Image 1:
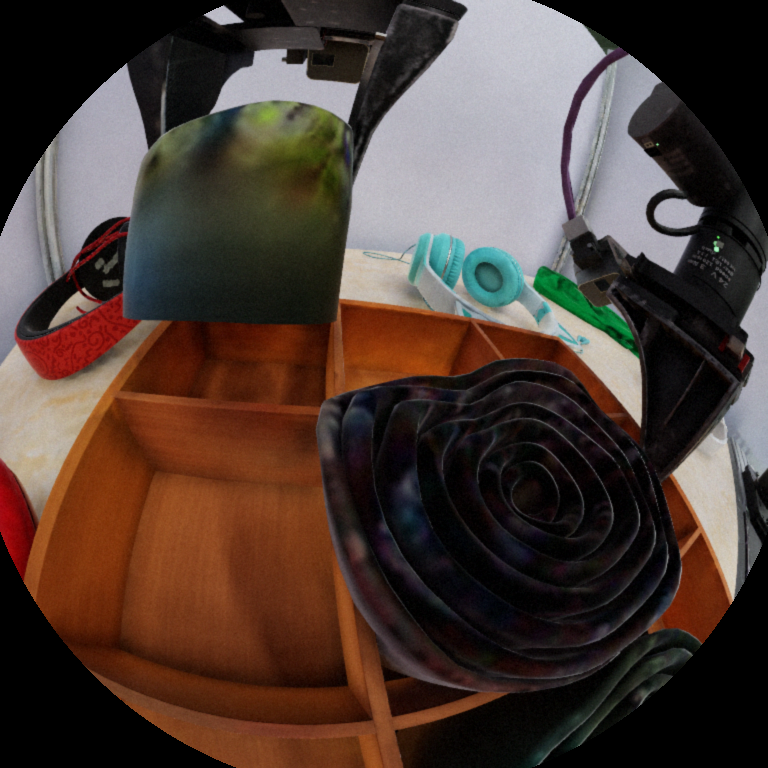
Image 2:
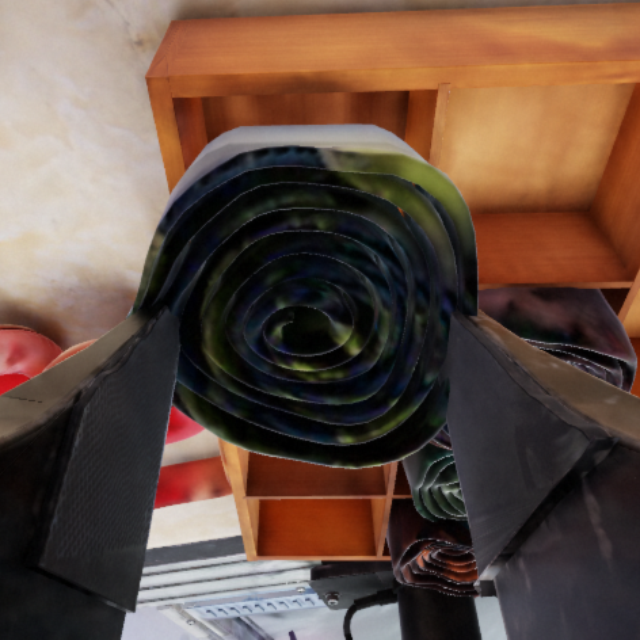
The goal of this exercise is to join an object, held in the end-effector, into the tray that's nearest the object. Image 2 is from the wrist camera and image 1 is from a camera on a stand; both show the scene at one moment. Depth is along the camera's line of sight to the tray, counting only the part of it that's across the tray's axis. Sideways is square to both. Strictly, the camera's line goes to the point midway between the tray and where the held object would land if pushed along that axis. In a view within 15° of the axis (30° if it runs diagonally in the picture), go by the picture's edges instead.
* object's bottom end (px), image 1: (235, 310)
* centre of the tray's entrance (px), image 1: (242, 334)
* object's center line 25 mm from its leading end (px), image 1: (240, 245)
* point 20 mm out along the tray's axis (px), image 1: (239, 290)
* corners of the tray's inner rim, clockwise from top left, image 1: (196, 295), (334, 302), (336, 408), (118, 391)
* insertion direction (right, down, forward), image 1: [-0.20, 0.76, 0.61]
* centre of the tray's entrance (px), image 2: (306, 202)
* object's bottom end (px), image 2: (306, 242)
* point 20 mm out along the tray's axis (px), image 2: (307, 239)
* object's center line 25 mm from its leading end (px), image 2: (305, 270)
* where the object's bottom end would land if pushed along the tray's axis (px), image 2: (306, 216)
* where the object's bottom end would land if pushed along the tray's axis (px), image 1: (237, 341)

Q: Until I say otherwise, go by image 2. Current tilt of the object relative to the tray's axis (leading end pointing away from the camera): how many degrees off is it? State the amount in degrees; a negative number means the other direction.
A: 20

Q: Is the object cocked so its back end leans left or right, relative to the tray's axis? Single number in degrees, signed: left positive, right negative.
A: 1

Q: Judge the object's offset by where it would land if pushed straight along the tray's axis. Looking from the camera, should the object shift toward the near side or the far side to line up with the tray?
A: Near side

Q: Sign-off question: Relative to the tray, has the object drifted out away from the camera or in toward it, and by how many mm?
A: Out away from the camera, 5.9 mm

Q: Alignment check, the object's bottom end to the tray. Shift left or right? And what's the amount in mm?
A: right, 0.3 mm

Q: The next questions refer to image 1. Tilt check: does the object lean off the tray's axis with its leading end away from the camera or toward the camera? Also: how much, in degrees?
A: toward, 20 degrees

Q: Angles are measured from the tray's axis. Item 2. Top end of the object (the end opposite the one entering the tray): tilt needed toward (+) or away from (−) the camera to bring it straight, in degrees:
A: 20°

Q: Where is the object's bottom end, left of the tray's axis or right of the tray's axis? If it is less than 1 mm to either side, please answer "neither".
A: left

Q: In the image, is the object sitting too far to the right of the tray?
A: No
